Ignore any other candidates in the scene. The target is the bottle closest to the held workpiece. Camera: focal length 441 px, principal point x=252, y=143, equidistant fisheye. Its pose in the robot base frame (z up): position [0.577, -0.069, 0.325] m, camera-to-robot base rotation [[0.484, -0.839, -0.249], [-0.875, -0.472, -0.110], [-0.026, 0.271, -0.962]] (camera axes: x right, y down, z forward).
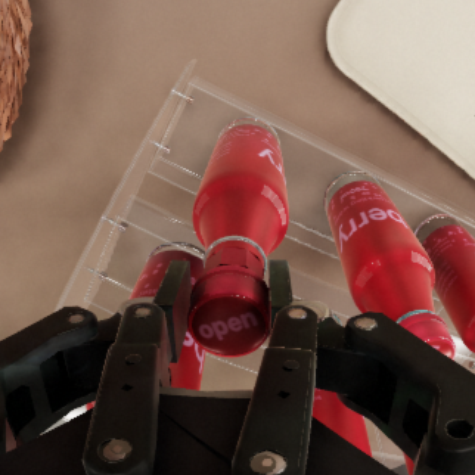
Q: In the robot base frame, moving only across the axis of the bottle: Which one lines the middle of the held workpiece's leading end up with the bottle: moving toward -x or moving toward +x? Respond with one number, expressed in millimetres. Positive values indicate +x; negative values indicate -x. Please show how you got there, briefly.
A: Move to the right ≈ -0.2 mm, along [0.38, -0.92, 0.00]
Move further from the camera ≈ -0.6 mm, along [-0.92, -0.38, 0.00]
x: -0.2 × 0.38 + -0.6 × -0.92 = 0.5 mm
Answer: 0.5
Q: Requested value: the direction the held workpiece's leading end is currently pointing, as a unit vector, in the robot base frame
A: [-0.08, -0.02, -1.00]
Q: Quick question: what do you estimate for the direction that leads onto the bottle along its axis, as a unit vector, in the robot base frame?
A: [0.00, 0.00, -1.00]
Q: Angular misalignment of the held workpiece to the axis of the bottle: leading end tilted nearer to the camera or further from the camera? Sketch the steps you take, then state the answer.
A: If it were straight, the held workpiece would be seen about 36° from end-on
It's seen about 32° from end-on
Its rear end leans 36 - 32 = 4° nearer to the camera, so its leading end points further from the camera
Answer: further
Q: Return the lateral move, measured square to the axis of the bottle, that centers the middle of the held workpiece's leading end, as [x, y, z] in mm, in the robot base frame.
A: [0.5, 0.4, 0.0]
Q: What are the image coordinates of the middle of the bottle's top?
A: x=231, y=289
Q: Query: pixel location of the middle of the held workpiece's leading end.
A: x=231, y=300
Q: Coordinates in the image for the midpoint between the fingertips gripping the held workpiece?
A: x=232, y=287
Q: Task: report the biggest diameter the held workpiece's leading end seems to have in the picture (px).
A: 80
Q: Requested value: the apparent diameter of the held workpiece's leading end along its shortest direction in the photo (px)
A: 67
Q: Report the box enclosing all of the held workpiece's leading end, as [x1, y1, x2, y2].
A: [191, 265, 271, 332]
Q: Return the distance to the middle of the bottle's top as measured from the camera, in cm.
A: 16.7 cm
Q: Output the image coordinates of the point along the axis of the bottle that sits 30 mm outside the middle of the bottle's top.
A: x=225, y=342
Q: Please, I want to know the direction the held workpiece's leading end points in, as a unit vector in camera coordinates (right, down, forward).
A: [0.00, -0.20, 0.98]
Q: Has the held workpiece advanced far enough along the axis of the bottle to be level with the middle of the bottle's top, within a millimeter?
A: no
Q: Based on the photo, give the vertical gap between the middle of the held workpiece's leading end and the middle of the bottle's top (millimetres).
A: 5.7
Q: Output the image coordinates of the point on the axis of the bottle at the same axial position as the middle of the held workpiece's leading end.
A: x=230, y=298
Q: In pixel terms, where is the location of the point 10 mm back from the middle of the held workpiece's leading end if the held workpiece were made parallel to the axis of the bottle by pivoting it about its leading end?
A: x=229, y=317
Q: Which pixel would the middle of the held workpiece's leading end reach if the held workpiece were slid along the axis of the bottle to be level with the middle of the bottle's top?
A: x=232, y=291
